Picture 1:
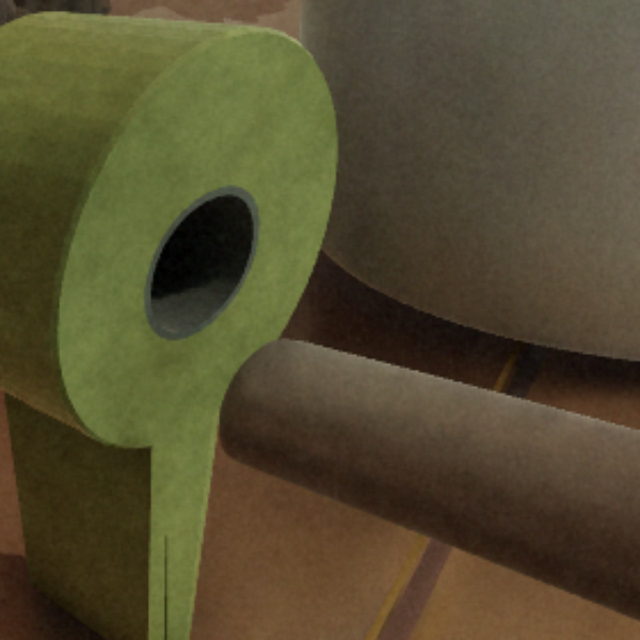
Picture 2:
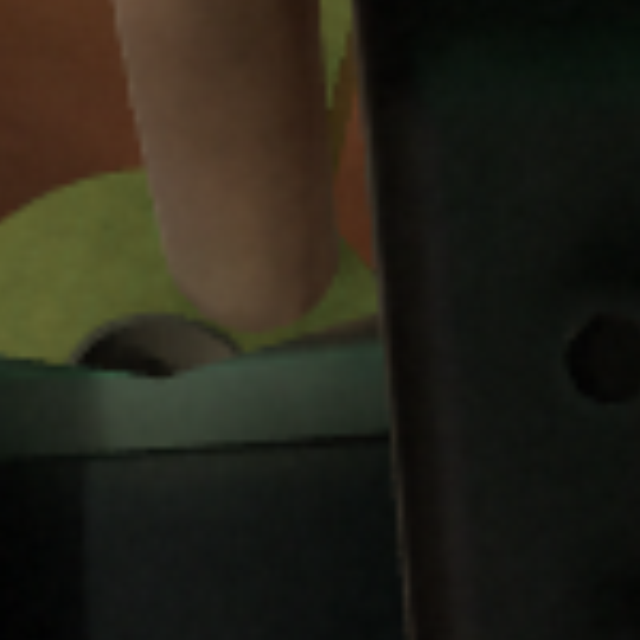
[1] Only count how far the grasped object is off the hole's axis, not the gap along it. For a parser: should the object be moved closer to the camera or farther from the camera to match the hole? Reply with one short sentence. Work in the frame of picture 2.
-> It should be moved closer to the camera.
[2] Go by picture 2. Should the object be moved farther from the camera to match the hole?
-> No
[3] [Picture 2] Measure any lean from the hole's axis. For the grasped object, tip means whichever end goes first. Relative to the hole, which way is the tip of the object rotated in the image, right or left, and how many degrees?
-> Right, 4 degrees
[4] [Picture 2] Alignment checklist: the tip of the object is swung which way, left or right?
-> right
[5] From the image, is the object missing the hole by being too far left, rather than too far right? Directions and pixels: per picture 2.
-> No
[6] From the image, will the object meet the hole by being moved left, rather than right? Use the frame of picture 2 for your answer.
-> Yes
